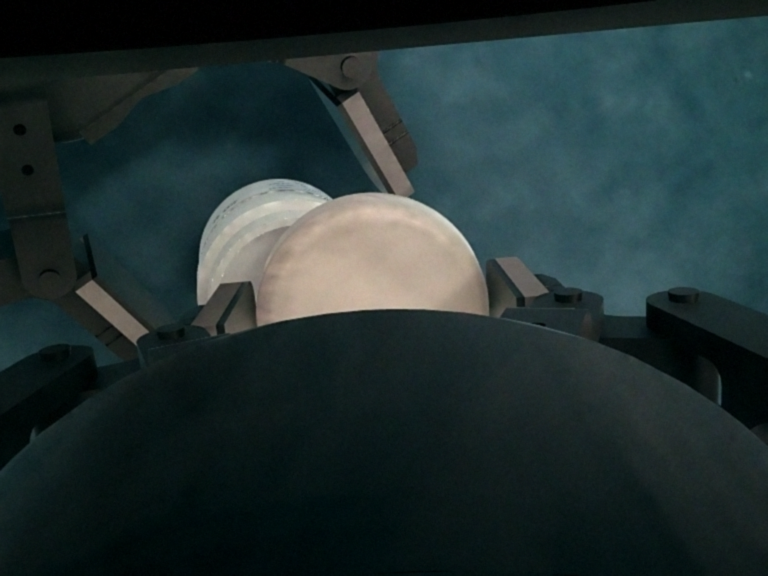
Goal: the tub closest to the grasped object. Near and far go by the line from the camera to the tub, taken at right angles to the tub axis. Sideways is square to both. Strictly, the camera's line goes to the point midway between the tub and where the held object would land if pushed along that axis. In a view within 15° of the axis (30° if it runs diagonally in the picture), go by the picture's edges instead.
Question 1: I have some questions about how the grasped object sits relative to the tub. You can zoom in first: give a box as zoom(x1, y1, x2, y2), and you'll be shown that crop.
zoom(50, 60, 520, 530)
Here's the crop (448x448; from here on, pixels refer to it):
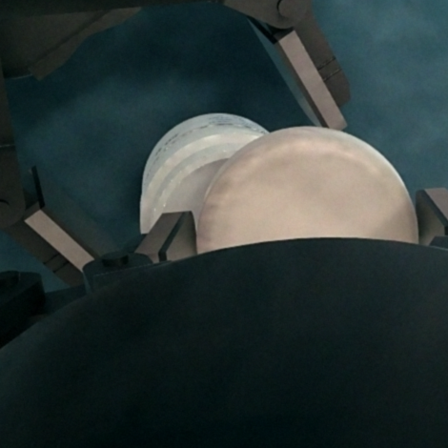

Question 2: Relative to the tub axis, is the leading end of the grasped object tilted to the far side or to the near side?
Far side

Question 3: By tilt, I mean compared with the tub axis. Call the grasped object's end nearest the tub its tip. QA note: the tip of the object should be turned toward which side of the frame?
Left

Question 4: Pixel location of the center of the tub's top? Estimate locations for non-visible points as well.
(236, 232)

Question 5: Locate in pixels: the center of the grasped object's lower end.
(307, 232)

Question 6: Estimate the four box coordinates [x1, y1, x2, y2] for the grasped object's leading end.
[199, 125, 414, 330]

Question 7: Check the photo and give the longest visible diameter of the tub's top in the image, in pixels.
168

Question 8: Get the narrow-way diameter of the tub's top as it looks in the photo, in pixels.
155

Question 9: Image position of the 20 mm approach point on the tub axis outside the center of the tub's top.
(247, 258)

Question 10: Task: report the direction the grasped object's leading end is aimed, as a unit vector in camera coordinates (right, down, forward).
[-0.04, -0.30, 0.95]

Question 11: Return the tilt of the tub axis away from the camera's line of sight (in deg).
20

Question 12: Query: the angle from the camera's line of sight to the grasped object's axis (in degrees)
19

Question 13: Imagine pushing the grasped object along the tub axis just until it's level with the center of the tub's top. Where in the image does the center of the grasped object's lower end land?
(301, 223)

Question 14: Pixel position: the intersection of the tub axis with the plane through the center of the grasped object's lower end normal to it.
(240, 241)
